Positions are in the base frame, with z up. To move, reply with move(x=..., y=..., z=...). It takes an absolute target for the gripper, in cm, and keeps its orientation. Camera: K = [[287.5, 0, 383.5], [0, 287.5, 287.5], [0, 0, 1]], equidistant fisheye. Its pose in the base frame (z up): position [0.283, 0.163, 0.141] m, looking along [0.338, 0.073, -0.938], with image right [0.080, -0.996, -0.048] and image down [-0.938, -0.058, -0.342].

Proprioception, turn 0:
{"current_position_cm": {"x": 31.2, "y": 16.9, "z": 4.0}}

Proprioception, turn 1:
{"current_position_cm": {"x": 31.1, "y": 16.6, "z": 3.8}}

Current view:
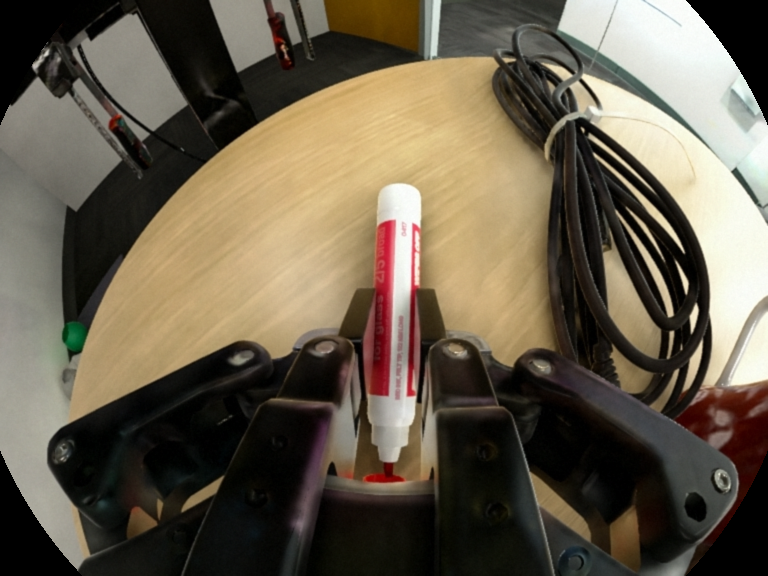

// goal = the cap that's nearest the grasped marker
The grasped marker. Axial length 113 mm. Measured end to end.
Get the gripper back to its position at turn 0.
move(x=31.2, y=16.9, z=4.0)
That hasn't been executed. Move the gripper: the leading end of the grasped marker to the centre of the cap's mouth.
move(x=31.0, y=16.7, z=3.8)
